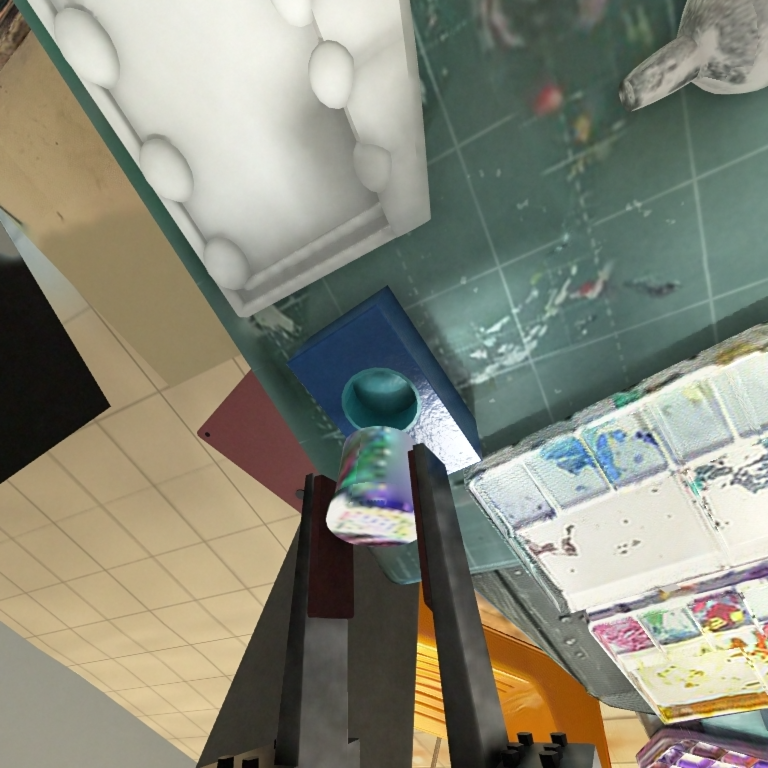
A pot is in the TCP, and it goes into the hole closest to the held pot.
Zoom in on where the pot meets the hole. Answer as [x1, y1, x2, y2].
[250, 330, 490, 570]
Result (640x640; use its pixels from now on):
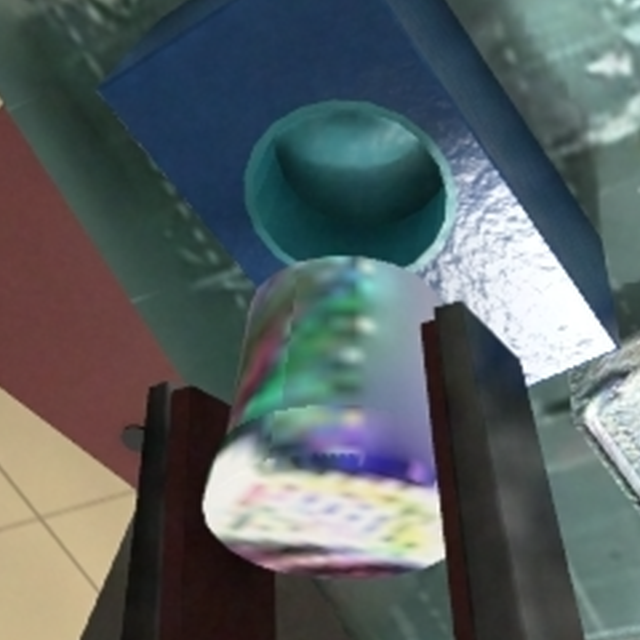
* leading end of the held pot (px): (347, 317)
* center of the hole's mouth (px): (348, 198)
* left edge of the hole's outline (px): (253, 174)
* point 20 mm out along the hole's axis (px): (330, 267)
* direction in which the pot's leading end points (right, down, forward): [0.03, -0.70, 0.72]

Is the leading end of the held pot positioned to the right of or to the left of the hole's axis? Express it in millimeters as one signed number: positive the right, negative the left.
4

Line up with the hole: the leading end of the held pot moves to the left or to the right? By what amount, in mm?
left, 4 mm

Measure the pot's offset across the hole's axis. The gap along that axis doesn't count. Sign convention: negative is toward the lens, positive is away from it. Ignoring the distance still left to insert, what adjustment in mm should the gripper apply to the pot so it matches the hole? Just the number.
-6

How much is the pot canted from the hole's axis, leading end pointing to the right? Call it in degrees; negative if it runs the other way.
-8.9

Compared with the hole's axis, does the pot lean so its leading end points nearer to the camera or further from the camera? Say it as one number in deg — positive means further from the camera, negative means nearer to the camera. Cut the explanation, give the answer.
-16.1

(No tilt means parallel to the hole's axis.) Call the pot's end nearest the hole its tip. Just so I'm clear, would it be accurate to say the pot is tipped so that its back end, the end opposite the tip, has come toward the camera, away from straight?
No
